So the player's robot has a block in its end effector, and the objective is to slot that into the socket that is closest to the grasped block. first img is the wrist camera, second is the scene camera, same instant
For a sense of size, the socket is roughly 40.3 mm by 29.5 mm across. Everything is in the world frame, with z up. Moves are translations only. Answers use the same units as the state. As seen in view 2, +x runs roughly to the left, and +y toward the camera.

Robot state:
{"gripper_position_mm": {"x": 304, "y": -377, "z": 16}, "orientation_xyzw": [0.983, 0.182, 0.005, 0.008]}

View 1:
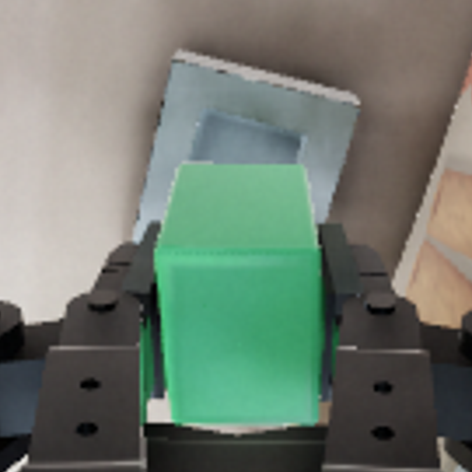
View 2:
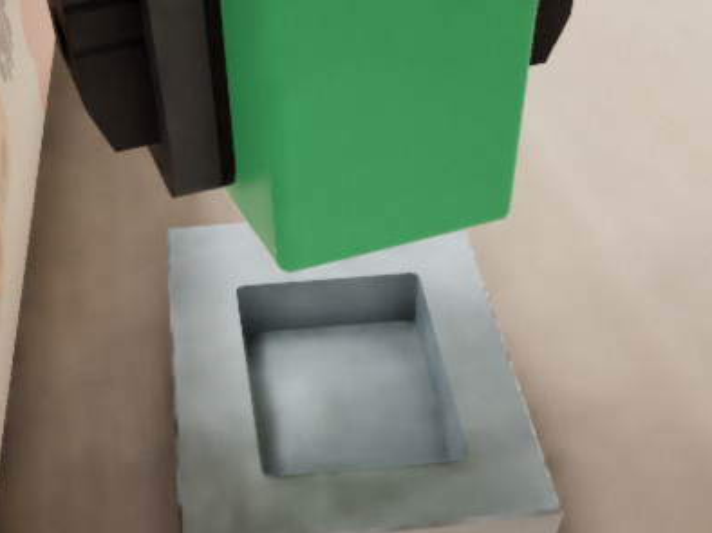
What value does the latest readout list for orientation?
[0.983, 0.182, 0.005, 0.008]

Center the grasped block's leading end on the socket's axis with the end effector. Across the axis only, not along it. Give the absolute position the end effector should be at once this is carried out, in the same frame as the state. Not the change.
{"x": 302, "y": -378, "z": 16}

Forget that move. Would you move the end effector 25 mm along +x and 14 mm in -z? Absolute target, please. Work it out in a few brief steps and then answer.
Now at {"x": 304, "y": -377, "z": 16}
Move by {"x": 25, "y": 0, "z": -14}
x: 304 + 25 = 329
y: -377 + 0 = -377
z: 16 - 14 = 2
Answer: {"x": 329, "y": -377, "z": 2}
